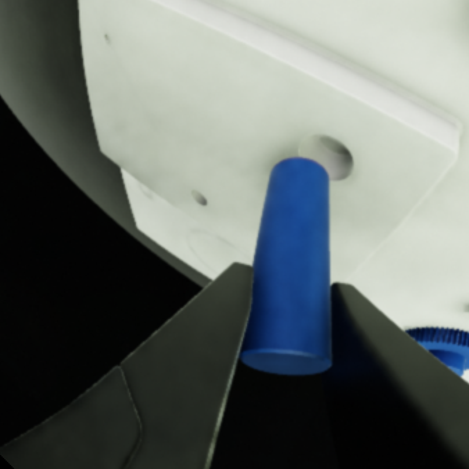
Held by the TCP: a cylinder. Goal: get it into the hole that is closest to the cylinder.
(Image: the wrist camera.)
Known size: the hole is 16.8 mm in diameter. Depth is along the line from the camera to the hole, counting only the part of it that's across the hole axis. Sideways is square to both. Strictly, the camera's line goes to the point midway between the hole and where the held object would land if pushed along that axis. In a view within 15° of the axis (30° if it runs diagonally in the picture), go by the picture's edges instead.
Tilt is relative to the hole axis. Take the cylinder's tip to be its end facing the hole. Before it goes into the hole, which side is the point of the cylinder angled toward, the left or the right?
It's angled toward the left.
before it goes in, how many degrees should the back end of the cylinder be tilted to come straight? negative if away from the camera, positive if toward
-10°
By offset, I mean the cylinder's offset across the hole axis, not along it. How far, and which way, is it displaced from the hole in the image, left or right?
3.2 mm left
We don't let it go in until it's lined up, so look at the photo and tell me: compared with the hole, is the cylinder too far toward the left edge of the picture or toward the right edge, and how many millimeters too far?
Toward the left edge, 3.2 mm
